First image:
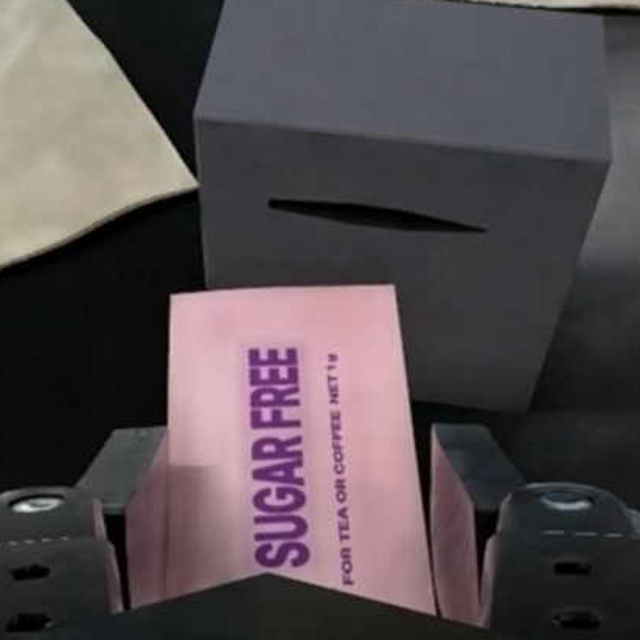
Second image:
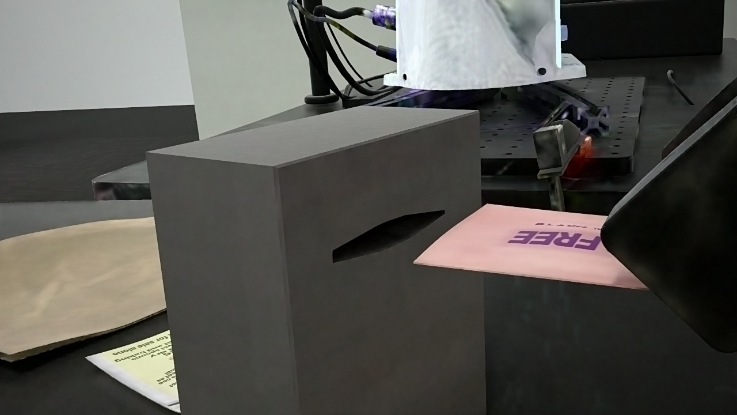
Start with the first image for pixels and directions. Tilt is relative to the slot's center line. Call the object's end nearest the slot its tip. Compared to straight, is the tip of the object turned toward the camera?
Yes

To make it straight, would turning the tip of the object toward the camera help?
No

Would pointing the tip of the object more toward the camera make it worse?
Yes

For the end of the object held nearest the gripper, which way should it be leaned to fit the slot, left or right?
left

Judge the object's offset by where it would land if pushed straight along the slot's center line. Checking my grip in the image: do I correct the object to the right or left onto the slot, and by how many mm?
Right, 13.5 mm

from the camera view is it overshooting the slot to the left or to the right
to the left

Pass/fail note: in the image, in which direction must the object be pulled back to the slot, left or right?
Right

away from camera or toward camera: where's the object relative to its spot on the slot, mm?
toward camera, 6.7 mm
